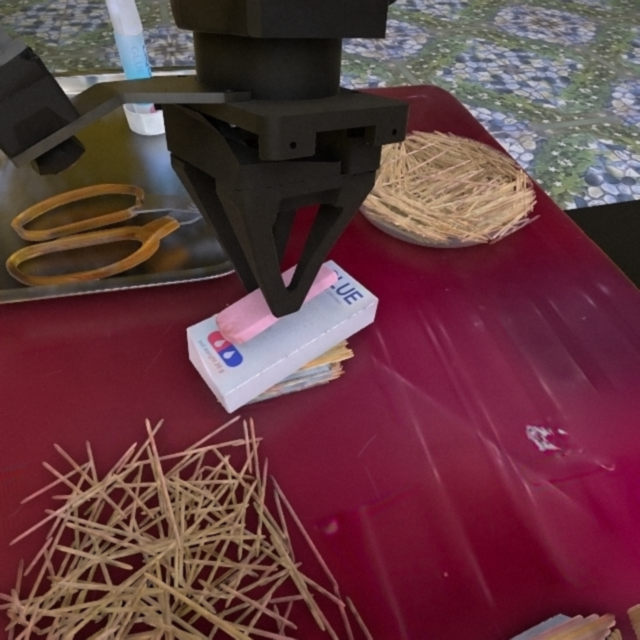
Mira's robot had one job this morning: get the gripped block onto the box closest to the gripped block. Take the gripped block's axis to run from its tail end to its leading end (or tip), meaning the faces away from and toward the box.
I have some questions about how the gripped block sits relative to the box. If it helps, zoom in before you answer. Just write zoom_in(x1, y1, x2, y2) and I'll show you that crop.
zoom_in(100, 130, 460, 490)
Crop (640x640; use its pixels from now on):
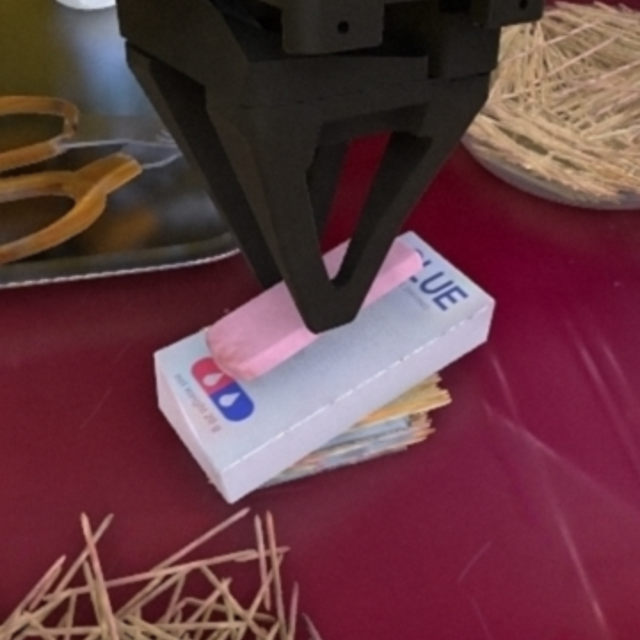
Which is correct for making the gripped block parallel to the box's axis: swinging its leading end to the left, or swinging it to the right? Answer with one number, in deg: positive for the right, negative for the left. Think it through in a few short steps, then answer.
Leading end at (314, 309)
10 mm back along its center line: (305, 283)
If it were straight, that would be at (313, 286)
The difference has a component of 7.6 px to the left
At about 3.48 px/mm, that's 7.6 / 3.48 = 2.2 mm
Its tail end leans asin(2.2 / 10) = 13° that way, so its leading end points to the right
Answer: -13
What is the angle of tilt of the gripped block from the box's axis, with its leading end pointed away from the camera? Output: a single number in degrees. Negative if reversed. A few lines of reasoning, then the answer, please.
Leading end at (314, 309)
10 mm back along its center line: (305, 283)
If it were straight, that would be at (313, 286)
The difference has a component of 3.2 px further from the camera
At about 2.52 px/mm, that's 3.2 / 2.52 = 1.3 mm
Its tail end leans asin(1.3 / 10) = 7° that way, so its leading end points nearer to the camera
Answer: -7
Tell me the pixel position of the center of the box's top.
(323, 331)
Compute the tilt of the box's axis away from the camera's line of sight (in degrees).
40°
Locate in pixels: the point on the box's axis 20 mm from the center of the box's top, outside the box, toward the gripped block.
(321, 286)
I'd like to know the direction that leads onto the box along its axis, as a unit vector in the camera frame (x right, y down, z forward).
[-0.03, 0.64, 0.77]
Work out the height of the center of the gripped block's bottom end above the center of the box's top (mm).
9.6 mm
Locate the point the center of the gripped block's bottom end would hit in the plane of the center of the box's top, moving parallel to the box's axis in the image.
(315, 330)
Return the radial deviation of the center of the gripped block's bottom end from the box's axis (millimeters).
2.3 mm
